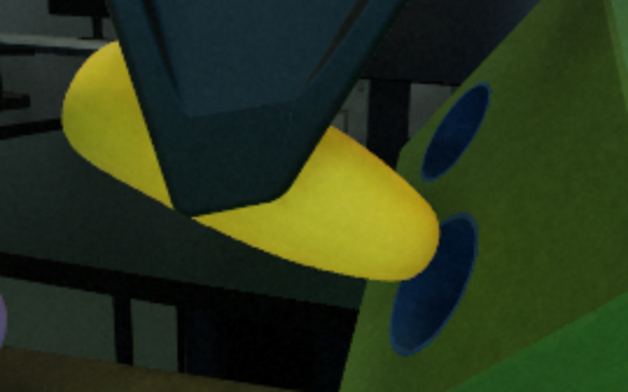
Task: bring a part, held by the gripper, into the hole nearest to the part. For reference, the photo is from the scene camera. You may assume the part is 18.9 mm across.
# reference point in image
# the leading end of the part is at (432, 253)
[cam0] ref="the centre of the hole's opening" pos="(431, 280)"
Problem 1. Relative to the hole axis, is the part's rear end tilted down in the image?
Yes

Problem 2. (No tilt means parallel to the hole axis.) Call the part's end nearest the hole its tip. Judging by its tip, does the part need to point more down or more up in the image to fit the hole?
down

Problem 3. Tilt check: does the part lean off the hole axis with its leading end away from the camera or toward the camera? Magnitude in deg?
Toward, 6.5 degrees

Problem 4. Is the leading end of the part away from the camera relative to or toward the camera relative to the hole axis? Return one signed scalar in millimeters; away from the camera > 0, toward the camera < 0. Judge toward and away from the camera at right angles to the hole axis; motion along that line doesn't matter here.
0.8

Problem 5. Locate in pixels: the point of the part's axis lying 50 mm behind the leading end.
(82, 82)

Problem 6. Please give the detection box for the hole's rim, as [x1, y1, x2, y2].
[392, 218, 475, 349]

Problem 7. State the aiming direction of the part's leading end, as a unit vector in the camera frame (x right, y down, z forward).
[0.87, 0.46, 0.20]

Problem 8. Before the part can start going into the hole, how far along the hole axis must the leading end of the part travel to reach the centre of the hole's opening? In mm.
1.5 mm

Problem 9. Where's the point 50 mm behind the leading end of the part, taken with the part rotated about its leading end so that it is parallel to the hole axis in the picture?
(78, 58)

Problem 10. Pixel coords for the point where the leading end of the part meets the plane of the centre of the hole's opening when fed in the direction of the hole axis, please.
(440, 257)

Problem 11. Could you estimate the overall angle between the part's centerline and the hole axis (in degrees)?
7.0 degrees
